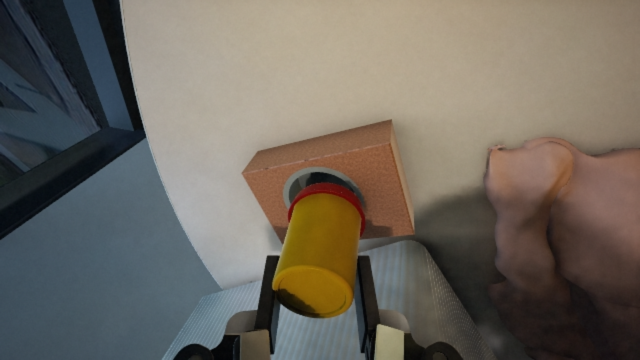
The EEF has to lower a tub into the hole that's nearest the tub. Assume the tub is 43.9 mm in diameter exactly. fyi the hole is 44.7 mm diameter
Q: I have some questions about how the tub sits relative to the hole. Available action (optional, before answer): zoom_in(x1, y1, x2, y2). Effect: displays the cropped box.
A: zoom_in(210, 110, 410, 310)
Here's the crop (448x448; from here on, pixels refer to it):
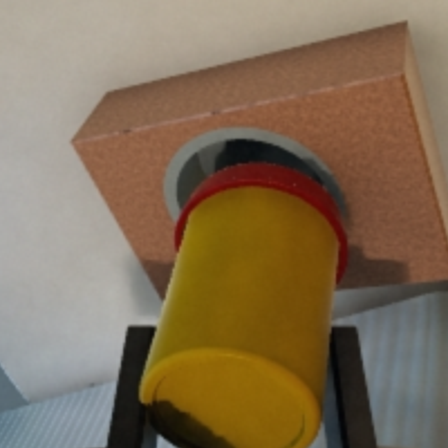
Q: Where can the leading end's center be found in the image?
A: (264, 227)
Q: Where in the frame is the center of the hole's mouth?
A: (252, 204)
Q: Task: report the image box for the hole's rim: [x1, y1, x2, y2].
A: [176, 139, 331, 262]
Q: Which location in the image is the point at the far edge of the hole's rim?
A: (236, 257)
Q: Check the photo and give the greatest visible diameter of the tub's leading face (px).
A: 160 px
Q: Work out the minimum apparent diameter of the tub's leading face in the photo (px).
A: 122 px
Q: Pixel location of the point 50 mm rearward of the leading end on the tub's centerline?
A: (233, 385)
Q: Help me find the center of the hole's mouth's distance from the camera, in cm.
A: 19.2 cm
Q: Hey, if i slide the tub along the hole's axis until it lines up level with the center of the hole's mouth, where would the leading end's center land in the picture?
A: (273, 196)
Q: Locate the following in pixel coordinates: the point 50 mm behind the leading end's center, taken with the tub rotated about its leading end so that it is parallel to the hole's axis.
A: (218, 388)
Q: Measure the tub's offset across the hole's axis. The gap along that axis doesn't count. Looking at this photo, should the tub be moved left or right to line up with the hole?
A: It should be moved left.
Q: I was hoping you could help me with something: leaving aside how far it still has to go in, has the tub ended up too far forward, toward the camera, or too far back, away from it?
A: forward
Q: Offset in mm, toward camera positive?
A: 5.4 mm
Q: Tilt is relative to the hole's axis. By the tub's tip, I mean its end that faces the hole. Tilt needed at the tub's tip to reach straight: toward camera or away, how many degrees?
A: Toward, 3°
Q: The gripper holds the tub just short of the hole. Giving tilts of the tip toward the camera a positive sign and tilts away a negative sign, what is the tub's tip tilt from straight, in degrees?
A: -3°
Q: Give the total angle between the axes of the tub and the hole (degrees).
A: 4 degrees
